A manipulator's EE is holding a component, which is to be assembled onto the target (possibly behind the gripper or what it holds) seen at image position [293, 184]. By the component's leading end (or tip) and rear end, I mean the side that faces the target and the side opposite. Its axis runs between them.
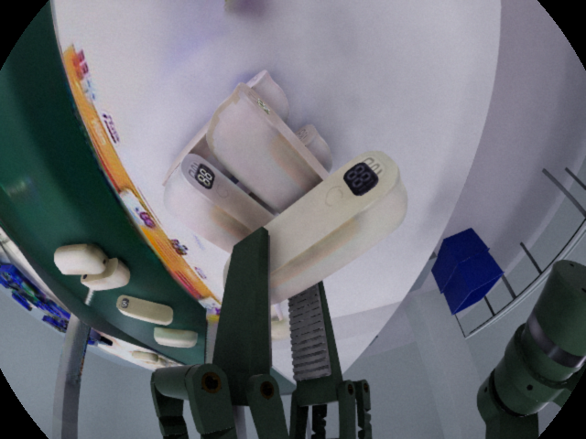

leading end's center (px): (304, 219)
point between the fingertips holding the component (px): (279, 262)
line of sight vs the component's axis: 43°
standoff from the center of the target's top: 7.3 mm
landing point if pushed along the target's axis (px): (302, 210)
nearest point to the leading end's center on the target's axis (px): (295, 192)

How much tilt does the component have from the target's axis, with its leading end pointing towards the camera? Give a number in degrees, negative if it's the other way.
-1

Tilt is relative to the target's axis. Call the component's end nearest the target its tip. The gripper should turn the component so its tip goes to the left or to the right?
So the tip goes to the right.

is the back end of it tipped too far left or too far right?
right

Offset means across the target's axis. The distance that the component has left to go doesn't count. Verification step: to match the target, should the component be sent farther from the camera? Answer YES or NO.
NO

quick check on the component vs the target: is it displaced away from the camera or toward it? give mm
away from the camera, 20.2 mm
